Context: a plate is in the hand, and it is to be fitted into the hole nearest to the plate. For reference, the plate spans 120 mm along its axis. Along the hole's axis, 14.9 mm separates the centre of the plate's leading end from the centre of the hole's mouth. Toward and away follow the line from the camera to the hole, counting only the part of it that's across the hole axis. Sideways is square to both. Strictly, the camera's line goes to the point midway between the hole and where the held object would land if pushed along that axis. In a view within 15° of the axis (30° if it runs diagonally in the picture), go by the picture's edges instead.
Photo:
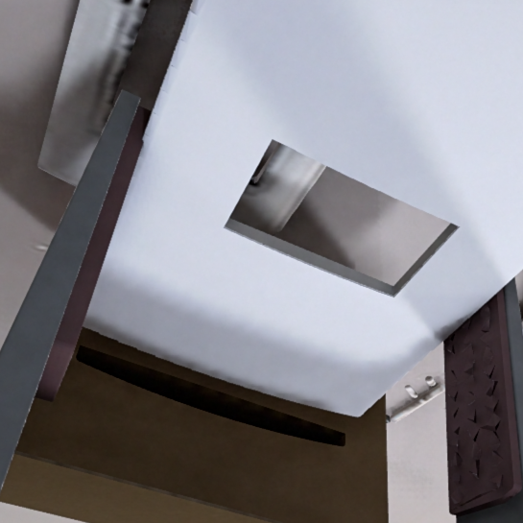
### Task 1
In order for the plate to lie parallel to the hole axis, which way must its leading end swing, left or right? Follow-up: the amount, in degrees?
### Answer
left, 1.3°

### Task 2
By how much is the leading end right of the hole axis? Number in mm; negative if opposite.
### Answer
-3.7

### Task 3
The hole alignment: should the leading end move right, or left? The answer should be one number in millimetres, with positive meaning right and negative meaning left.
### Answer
+3.7

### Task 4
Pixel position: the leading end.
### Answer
(227,373)

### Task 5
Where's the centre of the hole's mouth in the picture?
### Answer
(220,403)

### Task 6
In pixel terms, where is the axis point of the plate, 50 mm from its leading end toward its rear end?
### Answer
(316,250)

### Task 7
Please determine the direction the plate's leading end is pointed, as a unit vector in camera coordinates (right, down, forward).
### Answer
[-0.46, 0.54, 0.71]

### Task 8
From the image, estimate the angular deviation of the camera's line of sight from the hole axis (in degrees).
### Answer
36.4°

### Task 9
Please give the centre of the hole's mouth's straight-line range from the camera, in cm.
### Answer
18.8 cm

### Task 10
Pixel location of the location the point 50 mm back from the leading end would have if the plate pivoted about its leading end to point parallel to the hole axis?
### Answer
(321,254)

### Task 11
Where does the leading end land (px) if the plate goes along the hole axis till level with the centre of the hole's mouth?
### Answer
(207,399)
